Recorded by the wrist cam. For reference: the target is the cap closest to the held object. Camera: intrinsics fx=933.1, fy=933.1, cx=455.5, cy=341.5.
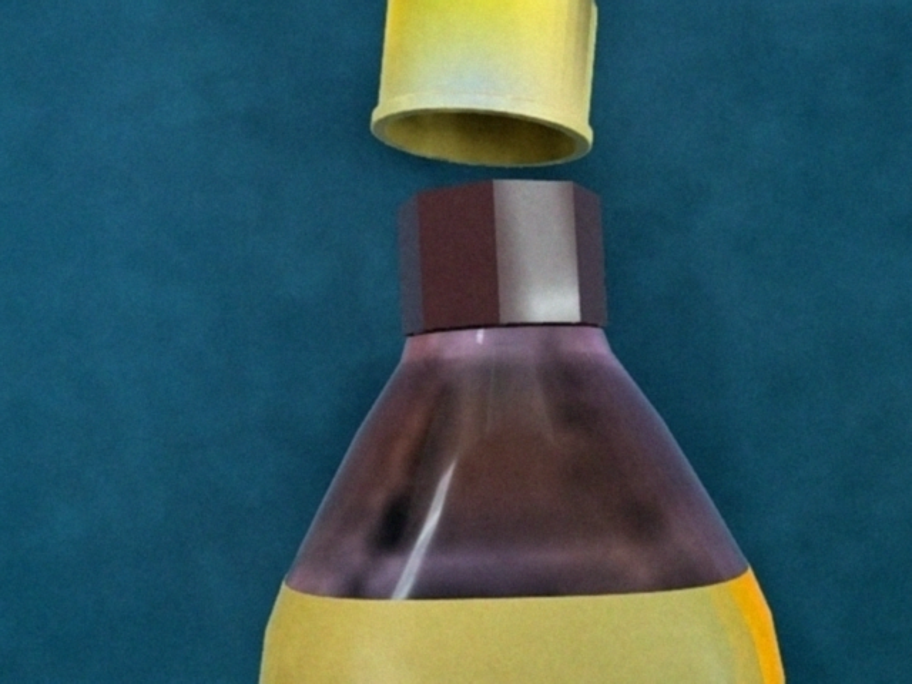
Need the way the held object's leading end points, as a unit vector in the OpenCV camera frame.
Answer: [-0.04, -1.00, 0.06]
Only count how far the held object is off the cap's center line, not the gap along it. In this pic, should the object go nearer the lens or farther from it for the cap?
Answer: Farther
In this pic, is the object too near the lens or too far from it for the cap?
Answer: Too near
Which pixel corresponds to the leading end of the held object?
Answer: (497, 201)
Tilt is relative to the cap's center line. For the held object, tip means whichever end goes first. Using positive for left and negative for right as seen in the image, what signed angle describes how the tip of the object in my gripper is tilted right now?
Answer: 8°
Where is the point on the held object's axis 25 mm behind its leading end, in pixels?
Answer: (506, 387)
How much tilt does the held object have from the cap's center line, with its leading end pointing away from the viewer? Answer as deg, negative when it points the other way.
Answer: 1
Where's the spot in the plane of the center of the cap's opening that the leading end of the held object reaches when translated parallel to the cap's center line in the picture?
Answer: (504, 120)
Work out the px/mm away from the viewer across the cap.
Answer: 1.7
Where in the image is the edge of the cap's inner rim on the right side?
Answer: (578, 149)
